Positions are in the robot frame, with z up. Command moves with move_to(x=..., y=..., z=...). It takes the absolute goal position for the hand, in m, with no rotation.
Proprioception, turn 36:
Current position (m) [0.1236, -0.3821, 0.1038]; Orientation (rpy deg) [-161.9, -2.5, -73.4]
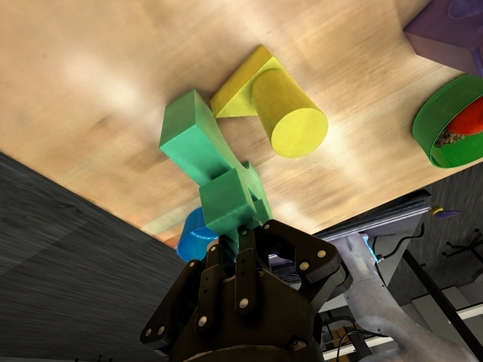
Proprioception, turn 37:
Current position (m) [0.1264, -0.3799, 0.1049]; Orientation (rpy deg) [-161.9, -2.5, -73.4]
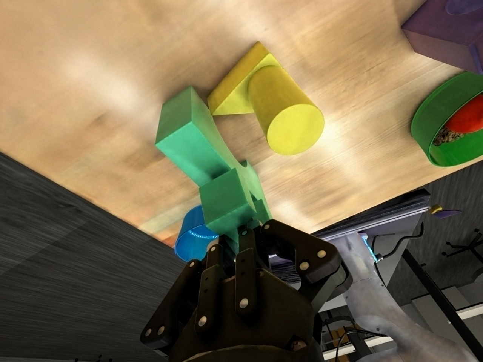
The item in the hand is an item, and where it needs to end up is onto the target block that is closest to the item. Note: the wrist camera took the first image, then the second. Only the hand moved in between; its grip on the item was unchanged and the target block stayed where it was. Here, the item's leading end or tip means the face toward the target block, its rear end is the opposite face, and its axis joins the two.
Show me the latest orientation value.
[-161.9, -2.5, -73.4]
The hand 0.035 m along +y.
move_to(x=0.1264, y=-0.3449, z=0.1049)
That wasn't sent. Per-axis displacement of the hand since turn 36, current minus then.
[0.0028, 0.0022, 0.0011]
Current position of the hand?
[0.1264, -0.3799, 0.1049]
